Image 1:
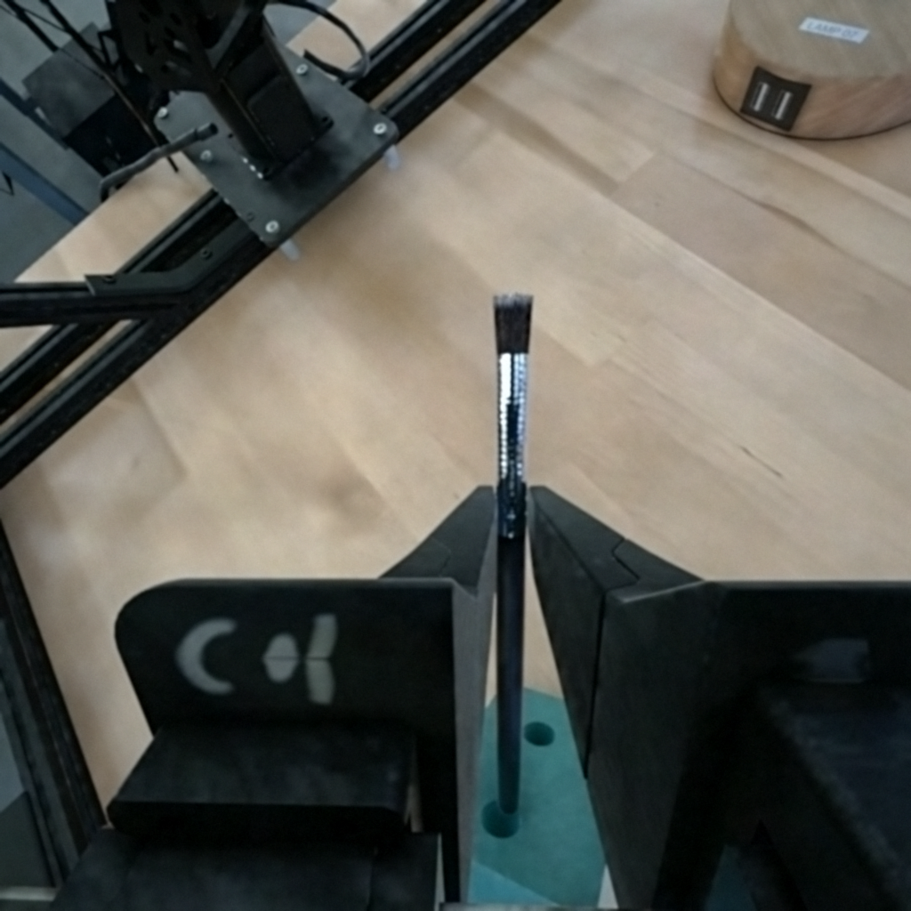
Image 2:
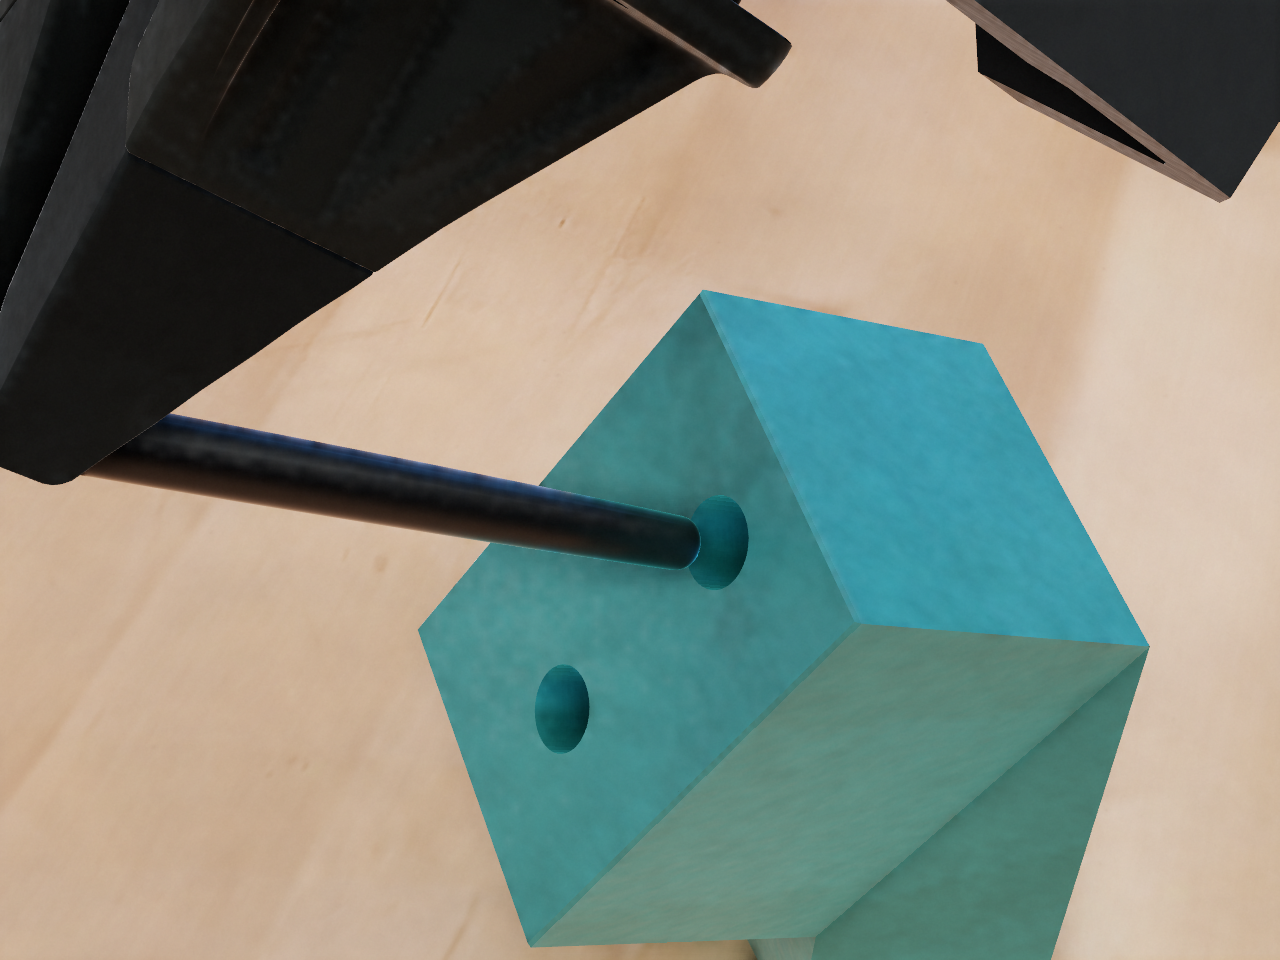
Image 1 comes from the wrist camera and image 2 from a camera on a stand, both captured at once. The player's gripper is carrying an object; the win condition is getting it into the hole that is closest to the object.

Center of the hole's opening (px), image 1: (500, 818)
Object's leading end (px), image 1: (508, 807)
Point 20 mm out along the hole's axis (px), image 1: (501, 755)
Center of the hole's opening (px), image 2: (716, 542)
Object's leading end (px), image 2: (688, 544)
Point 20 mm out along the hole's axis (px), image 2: (583, 528)
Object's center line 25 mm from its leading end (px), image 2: (525, 516)
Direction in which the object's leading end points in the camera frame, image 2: [0.74, 0.15, 0.65]
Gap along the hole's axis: 2.0 mm
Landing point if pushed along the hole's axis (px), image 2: (700, 546)
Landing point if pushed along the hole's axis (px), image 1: (508, 813)
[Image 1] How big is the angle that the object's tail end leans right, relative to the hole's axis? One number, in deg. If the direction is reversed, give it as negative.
0
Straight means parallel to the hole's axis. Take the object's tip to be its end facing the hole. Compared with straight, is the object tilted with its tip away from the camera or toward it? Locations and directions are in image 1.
It's tilted with its tip away from the camera.
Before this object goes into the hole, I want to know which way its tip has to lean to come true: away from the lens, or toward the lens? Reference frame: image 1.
Toward the lens
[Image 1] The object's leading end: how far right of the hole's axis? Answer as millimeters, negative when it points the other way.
2.1
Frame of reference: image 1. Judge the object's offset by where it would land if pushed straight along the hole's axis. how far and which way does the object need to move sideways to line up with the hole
2.1 mm left
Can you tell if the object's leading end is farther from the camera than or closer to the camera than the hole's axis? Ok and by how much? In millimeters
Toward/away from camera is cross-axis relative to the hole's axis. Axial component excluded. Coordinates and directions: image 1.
1.8 mm farther
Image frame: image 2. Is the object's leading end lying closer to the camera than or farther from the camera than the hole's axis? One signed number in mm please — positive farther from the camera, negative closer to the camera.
2.7
